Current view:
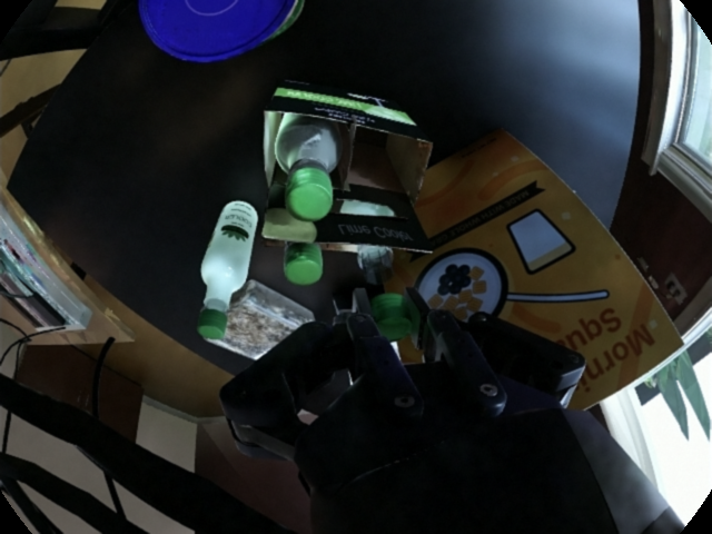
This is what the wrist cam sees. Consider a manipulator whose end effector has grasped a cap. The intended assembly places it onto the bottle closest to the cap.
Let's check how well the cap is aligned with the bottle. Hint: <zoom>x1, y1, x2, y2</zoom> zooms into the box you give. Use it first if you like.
<zoom>320, 200, 450, 330</zoom>
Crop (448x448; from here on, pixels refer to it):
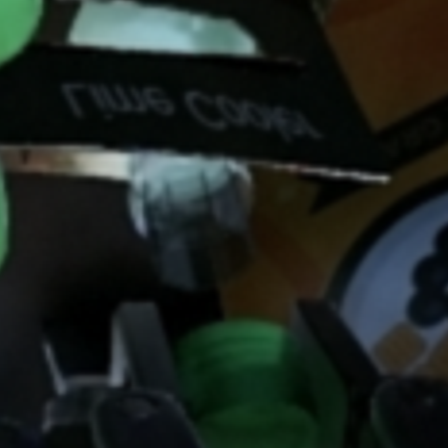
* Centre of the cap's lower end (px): (229, 367)
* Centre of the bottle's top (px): (204, 257)
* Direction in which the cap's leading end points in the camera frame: [-0.08, -0.67, 0.74]
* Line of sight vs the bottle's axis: 50°
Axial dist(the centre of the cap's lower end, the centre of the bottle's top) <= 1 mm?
No
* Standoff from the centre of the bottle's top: 31 mm
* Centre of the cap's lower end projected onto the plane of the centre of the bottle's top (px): (199, 234)
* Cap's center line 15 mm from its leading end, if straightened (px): (245, 442)
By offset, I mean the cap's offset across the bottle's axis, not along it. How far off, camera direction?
7 mm too close to the camera.
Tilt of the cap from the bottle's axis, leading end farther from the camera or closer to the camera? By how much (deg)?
Farther, 5°
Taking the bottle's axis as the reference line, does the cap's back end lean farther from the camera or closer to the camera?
Closer
